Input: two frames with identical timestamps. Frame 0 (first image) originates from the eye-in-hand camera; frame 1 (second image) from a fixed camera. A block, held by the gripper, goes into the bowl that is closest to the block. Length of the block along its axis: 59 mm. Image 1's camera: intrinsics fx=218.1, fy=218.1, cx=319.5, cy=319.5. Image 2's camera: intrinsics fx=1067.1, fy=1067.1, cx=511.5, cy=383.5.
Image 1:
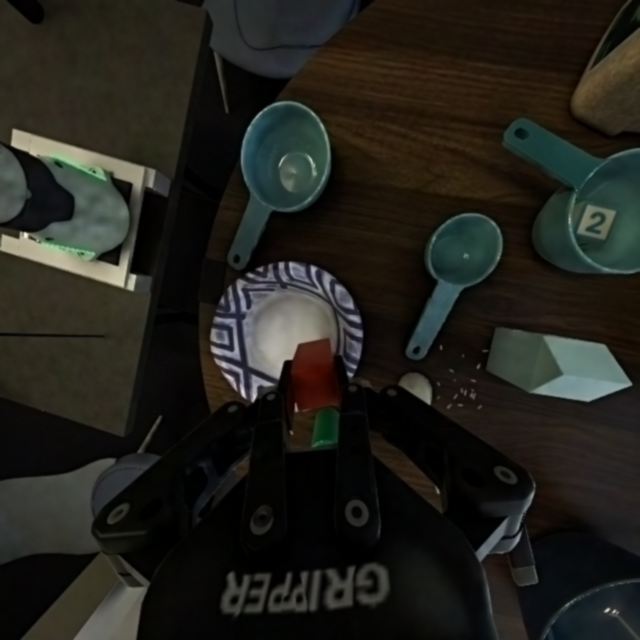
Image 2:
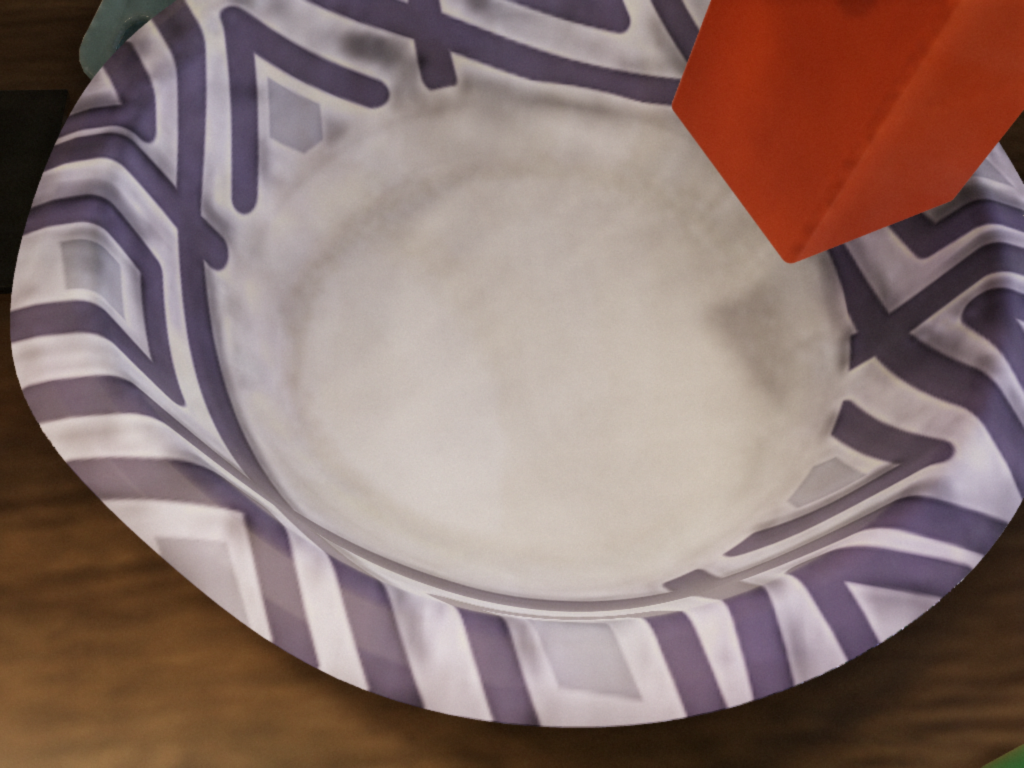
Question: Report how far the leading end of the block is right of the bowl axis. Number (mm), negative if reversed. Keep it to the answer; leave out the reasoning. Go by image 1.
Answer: 32

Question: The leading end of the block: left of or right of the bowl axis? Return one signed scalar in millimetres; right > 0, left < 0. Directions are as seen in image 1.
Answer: 32

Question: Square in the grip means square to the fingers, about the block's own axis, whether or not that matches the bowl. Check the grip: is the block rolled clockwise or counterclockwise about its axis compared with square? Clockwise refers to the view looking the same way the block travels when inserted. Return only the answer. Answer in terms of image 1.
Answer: Counterclockwise

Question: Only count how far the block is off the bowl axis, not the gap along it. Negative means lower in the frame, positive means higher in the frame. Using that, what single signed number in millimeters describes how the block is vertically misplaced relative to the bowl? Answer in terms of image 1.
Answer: -11 mm

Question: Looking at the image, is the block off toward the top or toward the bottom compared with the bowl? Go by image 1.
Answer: It's off toward the bottom of the image.

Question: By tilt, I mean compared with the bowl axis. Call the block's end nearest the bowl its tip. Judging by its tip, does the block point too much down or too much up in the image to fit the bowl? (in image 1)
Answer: up

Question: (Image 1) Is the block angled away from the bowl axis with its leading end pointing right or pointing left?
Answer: Left

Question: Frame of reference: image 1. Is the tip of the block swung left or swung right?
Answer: It's swung left.
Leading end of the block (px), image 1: (317, 355)
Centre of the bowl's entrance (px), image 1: (285, 340)
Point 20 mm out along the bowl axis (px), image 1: (280, 345)
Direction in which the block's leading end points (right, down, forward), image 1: [0.01, -0.19, 0.98]
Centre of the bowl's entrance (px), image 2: (555, 200)
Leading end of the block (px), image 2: (809, 155)
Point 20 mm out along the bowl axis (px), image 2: (569, 96)
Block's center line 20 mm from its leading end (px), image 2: (871, 46)
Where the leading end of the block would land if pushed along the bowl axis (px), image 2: (784, 217)
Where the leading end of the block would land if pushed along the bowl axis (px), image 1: (318, 352)
